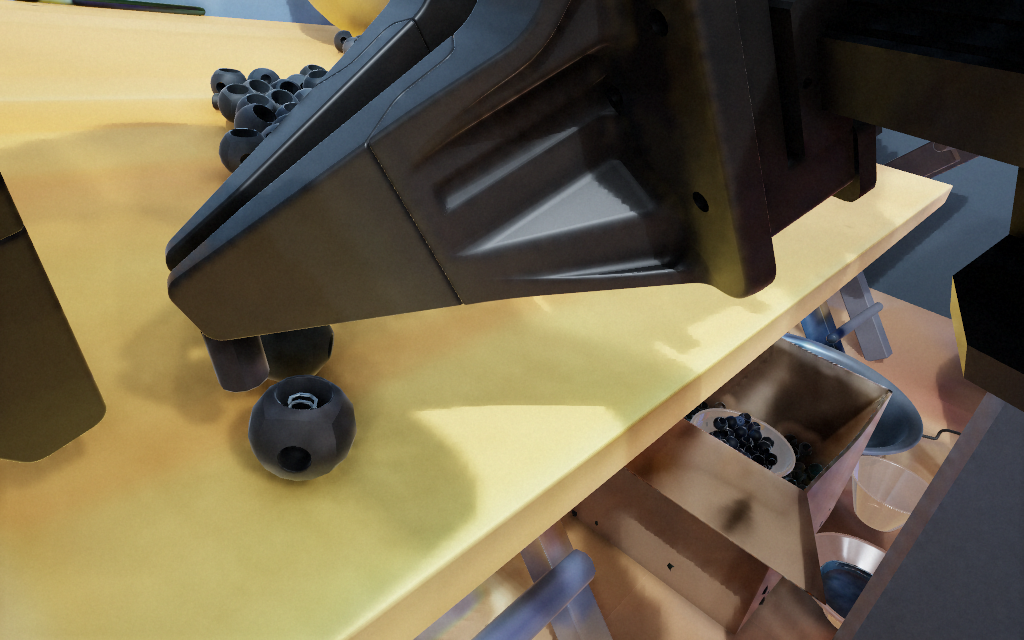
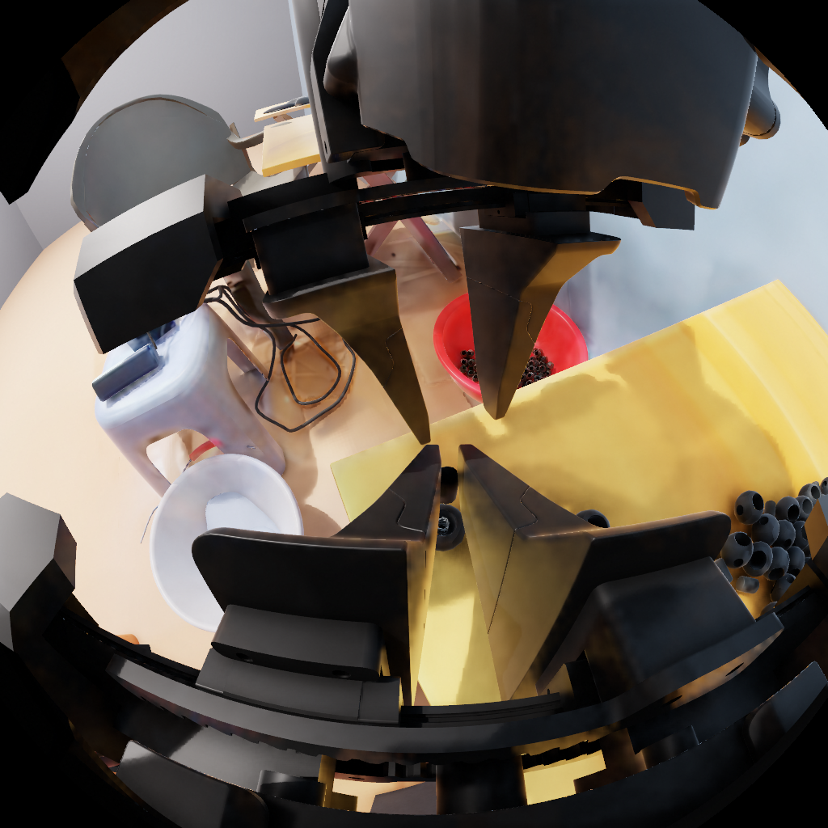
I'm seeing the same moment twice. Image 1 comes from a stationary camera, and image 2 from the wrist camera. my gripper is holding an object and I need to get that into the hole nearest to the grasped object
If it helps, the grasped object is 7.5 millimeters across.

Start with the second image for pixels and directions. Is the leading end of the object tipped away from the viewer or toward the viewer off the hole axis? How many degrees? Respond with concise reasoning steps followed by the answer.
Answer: If it were straight, the object would be seen about 18° from end-on
It's seen about 31° from end-on
Its upper end leans 31 - 18 = 13° away from the viewer, so its leading end points toward the viewer
Answer: Toward, 13 degrees
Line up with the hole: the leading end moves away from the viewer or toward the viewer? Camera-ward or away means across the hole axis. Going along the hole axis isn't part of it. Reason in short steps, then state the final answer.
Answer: The second image: leading end at (445, 495), hole at (443, 522)
The first image: leading end at (245, 378), hole at (304, 392)
Let g be the gap along the axis, d the offset away from the second image's camera, and s the offset to the right in the second image
s ≈ -0.7 mm
In the second image it looks 9.7 mm out along the axis: 0.24 g + 0.97 d + 0.01 s = 9.7
In the first image it looks 2.2 mm out along the axis: 0.81 g - 0.01 d + 0.58 s = 2.2
Solving: g = 3.3 mm, d = 9.2 mm
Answer: Toward
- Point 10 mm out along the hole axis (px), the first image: (306, 341)
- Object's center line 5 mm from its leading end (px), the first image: (237, 353)
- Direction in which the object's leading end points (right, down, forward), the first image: [0.04, 0.84, 0.54]
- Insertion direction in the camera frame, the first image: [-0.18, 0.87, 0.47]
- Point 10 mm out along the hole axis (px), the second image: (444, 515)
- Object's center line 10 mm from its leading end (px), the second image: (447, 479)
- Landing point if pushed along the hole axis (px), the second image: (445, 498)
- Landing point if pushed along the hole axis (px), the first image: (245, 395)
